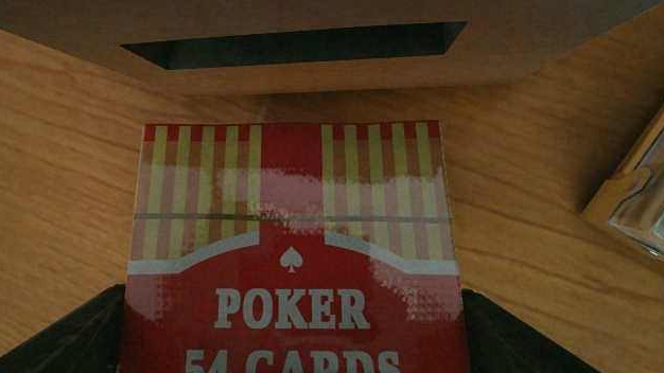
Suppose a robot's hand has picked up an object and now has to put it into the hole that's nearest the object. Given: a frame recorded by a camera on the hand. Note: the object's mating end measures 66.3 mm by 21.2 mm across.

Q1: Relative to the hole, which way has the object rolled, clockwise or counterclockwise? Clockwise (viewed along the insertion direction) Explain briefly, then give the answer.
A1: Across its leading end, its midline runs from (155, 135) to (428, 133)
Matched to the hole, that would run from (163, 142) to (433, 126)
So it's rolled about 9° clockwise
Answer: Clockwise
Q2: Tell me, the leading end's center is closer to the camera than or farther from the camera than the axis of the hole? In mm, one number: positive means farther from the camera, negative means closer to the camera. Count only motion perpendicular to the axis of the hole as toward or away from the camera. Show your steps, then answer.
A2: Leading end at (290, 134), hole at (288, 49)
Gap along the axis ≈ 18.2 mm
Pushed straight in, it lands at (289, 59)
Its miss has a component of 10.3 px farther from the camera
Scale that way ≈ 1.12 px/mm
Offset = 10.3 / 1.12 = 9.2 mm
Answer: +9.2
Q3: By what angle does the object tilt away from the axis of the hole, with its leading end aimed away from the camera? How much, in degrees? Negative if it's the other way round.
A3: +15
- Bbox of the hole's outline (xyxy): [112, 18, 471, 70]
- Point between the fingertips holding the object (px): (292, 312)
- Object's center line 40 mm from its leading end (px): (291, 312)
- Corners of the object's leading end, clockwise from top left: (140, 121), (442, 117), (416, 145), (168, 148)
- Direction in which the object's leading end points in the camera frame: [0.00, -0.95, 0.30]
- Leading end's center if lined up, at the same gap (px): (289, 131)
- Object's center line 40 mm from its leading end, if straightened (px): (292, 302)
